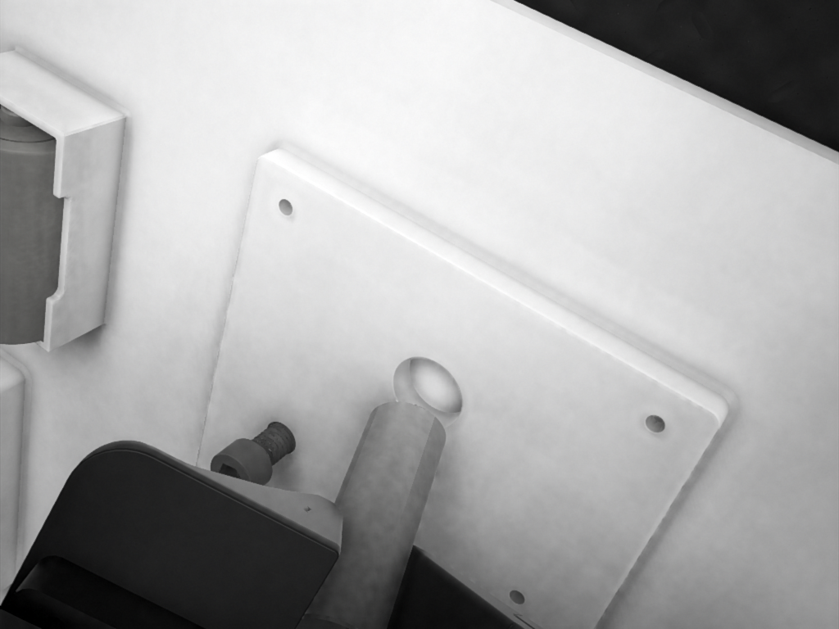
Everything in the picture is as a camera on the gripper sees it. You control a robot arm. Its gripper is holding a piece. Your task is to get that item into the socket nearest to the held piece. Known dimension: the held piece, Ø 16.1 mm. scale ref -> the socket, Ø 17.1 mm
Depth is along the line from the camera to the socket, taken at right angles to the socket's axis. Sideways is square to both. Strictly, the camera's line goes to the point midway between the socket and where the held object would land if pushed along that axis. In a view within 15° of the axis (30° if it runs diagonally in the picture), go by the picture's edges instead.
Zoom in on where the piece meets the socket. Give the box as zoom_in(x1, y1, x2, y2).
zoom_in(180, 209, 600, 629)
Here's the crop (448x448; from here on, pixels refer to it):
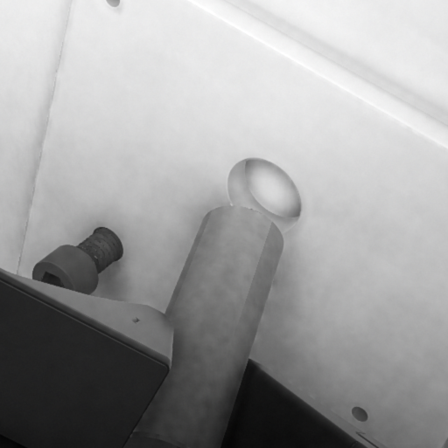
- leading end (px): [242, 234]
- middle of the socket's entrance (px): [262, 196]
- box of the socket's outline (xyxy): [227, 158, 300, 233]
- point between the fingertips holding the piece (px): [201, 358]
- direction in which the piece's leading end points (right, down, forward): [0.25, -0.64, 0.73]
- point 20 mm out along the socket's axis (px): [210, 244]
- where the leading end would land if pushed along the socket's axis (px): [286, 193]
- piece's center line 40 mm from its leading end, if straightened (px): [113, 355]
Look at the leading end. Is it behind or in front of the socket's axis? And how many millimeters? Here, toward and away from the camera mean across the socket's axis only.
in front, 5.4 mm
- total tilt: 20°
